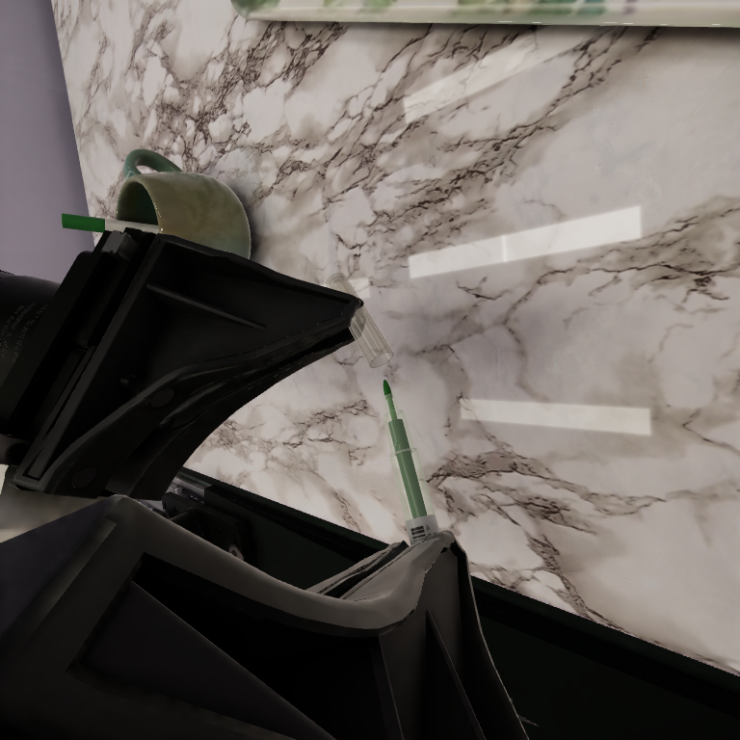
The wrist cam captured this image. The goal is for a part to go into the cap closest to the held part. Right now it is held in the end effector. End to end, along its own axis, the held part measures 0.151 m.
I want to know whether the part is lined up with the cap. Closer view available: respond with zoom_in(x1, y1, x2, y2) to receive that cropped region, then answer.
zoom_in(320, 330, 430, 440)
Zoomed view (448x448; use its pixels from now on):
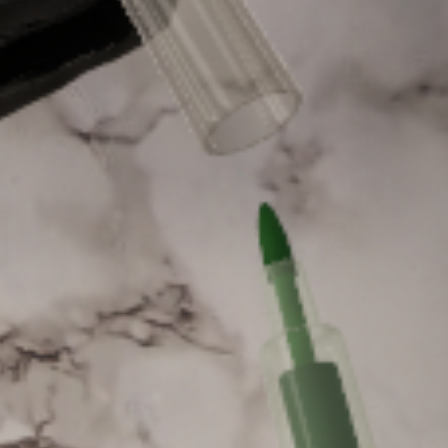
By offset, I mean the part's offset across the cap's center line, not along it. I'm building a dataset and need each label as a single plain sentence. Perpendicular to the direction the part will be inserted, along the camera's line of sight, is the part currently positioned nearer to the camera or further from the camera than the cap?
It is positioned nearer to the camera.
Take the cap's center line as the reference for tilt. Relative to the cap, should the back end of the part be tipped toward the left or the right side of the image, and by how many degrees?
Toward the right side, 14.6 degrees
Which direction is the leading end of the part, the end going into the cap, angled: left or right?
right
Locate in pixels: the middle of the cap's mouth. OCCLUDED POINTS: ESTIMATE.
[253, 122]
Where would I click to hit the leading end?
[263, 202]
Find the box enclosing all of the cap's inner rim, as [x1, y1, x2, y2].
[211, 93, 294, 149]
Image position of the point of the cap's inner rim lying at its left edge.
[212, 145]
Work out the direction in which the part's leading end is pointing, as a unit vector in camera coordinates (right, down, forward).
[-0.22, -0.89, 0.39]
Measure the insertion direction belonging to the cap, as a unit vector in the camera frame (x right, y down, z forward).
[-0.46, -0.80, 0.38]
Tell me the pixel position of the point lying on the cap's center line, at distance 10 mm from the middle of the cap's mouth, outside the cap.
[306, 211]
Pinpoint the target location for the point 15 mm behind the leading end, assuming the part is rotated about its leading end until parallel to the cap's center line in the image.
[346, 344]
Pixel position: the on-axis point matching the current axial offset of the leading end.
[295, 192]
